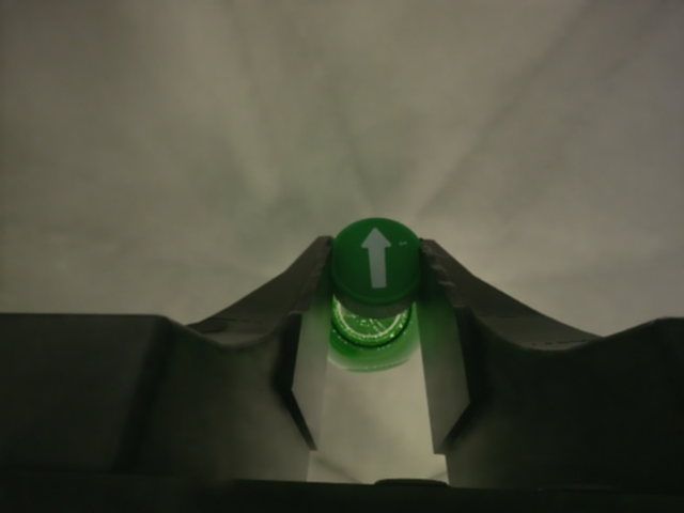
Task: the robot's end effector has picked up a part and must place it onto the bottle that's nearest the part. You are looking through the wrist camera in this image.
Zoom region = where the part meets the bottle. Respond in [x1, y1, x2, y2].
[270, 210, 460, 400]
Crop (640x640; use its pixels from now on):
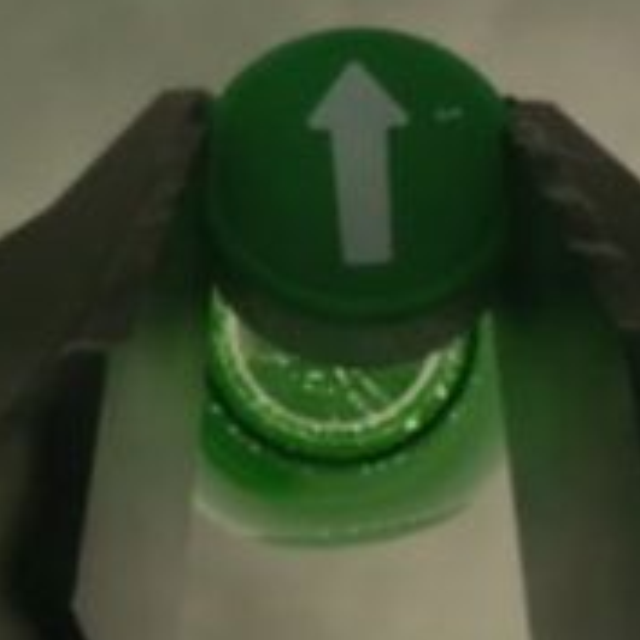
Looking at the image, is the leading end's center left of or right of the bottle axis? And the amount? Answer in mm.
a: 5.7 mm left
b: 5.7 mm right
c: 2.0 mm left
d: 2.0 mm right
d
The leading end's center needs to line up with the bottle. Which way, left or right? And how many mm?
Left, 2.0 mm
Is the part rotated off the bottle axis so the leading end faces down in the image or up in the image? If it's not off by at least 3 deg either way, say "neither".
Down
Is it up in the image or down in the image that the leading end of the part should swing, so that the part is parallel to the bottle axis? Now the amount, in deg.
Up, 19 deg
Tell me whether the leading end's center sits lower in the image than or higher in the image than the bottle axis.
Higher
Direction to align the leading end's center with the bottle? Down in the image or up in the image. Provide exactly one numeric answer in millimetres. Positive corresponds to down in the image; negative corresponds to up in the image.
8.6
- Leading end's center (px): (357, 222)
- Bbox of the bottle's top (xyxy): [212, 195, 461, 443]
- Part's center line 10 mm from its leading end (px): (360, 175)
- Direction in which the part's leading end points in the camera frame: [0.04, 0.46, 0.89]
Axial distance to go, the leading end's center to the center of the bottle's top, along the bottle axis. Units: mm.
Hard to tell from nearly end-on: probably 3 to 19 mm. A look from the side would settle it.
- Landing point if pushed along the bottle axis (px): (355, 231)
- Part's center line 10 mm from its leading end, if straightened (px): (360, 210)
